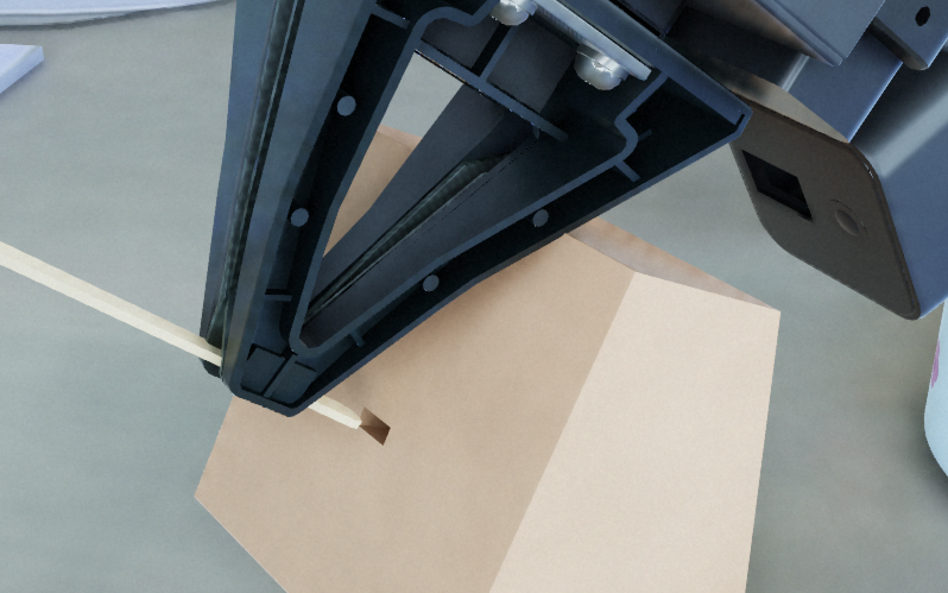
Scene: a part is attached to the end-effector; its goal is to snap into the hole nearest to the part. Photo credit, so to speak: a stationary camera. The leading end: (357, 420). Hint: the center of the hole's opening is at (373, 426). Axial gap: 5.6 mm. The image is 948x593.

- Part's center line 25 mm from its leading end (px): (239, 365)
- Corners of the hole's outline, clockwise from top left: (364, 406), (390, 427), (383, 445), (356, 424)
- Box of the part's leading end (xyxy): [348, 410, 365, 431]
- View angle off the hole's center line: 47 degrees
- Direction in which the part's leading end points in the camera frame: [0.70, 0.38, 0.60]
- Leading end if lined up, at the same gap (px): (348, 423)
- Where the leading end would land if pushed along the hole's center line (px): (382, 423)
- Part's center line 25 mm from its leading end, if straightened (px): (234, 405)
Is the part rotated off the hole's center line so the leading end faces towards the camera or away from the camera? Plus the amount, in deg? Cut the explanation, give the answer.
3 degrees towards
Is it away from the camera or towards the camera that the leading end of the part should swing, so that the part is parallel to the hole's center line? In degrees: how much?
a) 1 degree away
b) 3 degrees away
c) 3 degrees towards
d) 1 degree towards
b
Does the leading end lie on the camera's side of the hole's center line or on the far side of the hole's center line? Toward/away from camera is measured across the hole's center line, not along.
Camera's side
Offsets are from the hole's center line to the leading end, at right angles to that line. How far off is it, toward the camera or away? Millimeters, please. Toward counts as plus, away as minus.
+2 mm
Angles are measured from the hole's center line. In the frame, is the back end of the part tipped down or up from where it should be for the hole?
up
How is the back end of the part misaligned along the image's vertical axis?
Tilted up
